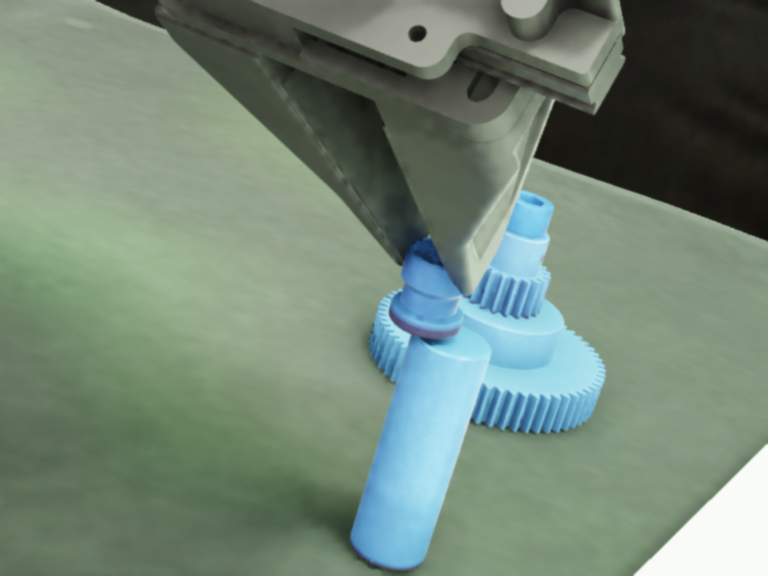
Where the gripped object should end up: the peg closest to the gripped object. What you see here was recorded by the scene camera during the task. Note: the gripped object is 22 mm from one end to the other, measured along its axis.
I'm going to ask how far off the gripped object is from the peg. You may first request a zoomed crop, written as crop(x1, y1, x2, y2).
crop(280, 200, 540, 460)
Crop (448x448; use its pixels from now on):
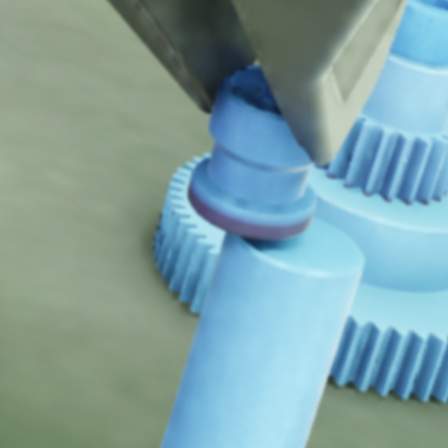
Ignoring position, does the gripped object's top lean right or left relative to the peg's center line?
Left
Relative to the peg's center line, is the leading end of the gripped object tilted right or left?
Right
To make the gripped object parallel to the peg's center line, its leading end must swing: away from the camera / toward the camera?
Toward
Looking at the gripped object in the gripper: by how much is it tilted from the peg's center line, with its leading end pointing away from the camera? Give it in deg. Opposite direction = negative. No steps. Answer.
+4
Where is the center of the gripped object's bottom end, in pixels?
[248, 209]
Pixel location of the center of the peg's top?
[297, 238]
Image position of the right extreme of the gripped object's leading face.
[310, 226]
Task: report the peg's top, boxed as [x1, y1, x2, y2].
[229, 205, 365, 273]
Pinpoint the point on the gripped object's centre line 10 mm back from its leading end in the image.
[268, 131]
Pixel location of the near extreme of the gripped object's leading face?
[239, 237]
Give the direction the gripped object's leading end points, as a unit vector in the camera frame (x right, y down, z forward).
[-0.21, 0.88, 0.43]
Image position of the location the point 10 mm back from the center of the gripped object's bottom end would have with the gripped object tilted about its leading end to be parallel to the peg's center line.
[272, 130]
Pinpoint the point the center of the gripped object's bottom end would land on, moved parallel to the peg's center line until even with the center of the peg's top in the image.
[244, 221]
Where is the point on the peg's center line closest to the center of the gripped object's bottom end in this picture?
[301, 226]
